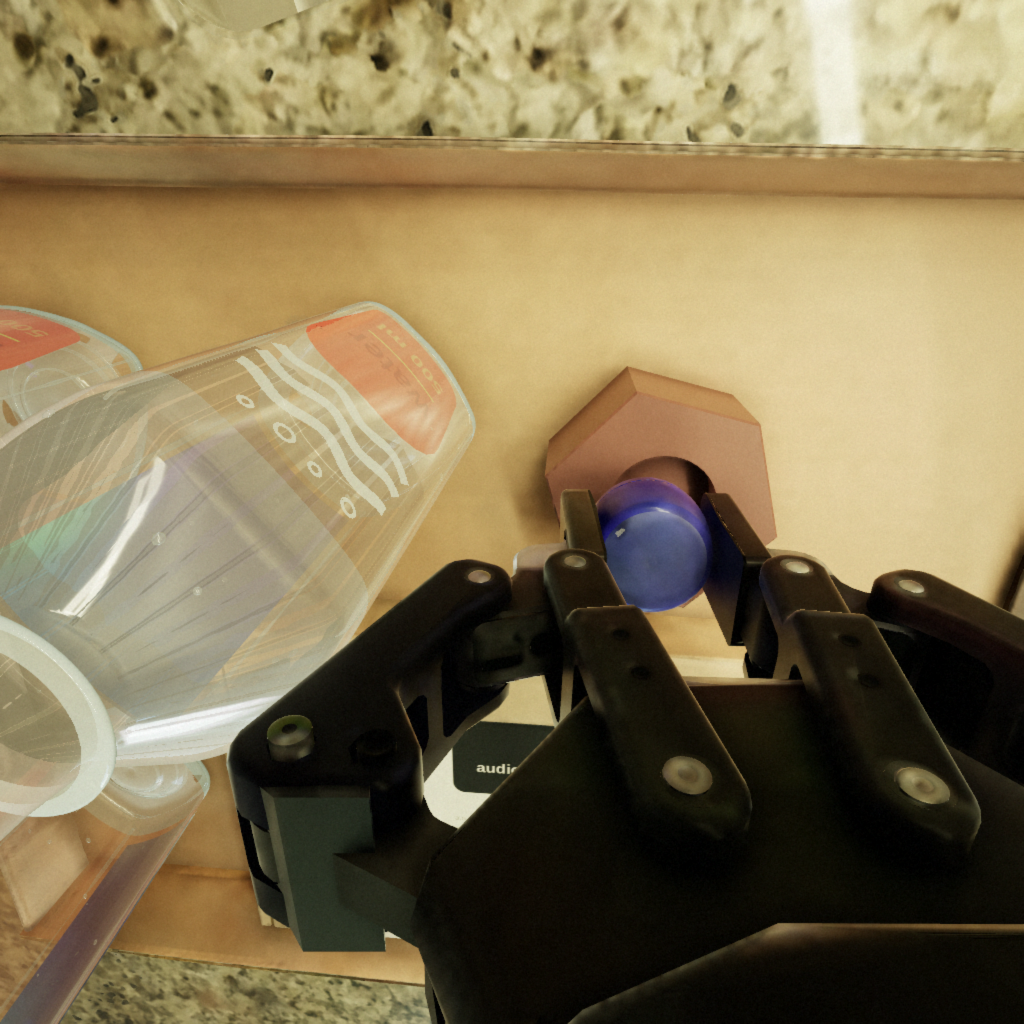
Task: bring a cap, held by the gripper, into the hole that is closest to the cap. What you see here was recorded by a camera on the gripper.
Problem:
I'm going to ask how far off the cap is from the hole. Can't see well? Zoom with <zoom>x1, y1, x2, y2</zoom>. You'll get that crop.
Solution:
<zoom>490, 350, 780, 640</zoom>
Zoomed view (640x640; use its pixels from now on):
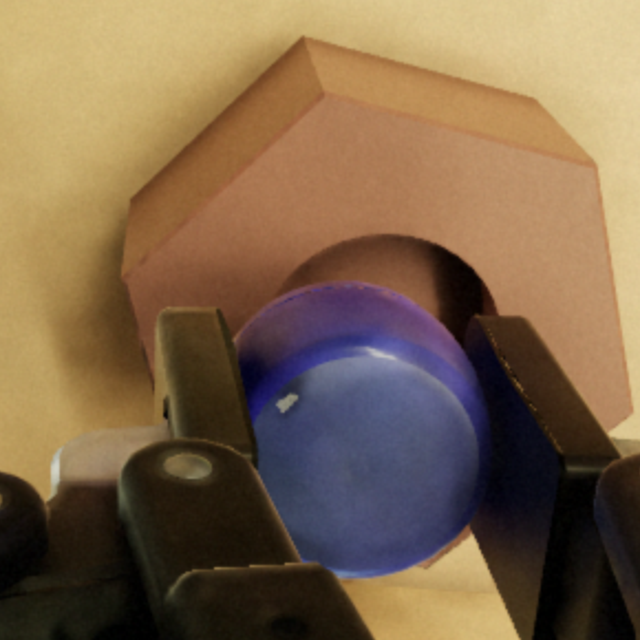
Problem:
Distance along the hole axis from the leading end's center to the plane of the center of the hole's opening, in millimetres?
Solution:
21 mm
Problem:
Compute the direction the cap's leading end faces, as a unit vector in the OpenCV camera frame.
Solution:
[0.08, -0.31, 0.95]
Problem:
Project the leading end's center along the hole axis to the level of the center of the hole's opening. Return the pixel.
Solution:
[322, 330]
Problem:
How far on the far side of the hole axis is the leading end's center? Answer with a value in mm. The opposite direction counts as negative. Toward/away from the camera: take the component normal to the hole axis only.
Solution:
-4
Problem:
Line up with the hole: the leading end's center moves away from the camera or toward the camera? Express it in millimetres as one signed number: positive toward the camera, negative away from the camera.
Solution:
-4
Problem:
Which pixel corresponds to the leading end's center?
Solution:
[337, 396]
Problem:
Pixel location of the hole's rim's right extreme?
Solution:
[499, 316]
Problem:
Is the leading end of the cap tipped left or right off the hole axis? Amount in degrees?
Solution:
Left, 2 degrees
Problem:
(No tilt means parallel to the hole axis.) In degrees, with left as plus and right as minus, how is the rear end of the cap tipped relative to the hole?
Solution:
-2°
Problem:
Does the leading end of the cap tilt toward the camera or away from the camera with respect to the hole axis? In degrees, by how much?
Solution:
Away, 5 degrees
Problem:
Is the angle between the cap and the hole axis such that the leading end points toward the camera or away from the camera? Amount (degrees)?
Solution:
Away, 5 degrees
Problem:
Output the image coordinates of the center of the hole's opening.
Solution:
[378, 347]
